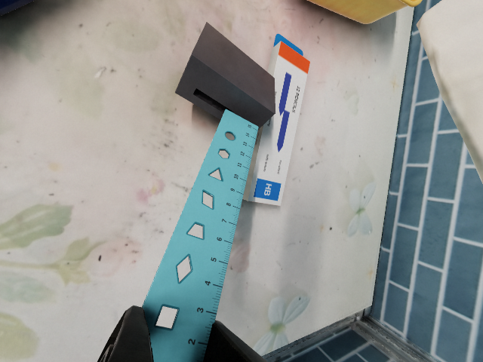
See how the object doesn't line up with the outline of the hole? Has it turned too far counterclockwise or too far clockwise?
counterclockwise
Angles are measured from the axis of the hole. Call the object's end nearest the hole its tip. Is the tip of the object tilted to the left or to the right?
The tip is tilted to the right.
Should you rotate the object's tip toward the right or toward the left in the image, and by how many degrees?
Toward the left, 7.1°
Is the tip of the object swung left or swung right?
It's swung right.
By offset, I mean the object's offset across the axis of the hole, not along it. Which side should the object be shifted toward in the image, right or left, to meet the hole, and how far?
Left, 23.8 mm
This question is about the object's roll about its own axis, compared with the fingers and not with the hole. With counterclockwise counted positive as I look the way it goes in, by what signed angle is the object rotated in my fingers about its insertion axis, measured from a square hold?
10.3°
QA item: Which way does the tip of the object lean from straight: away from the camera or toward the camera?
The tip leans 1.6° away from the camera.
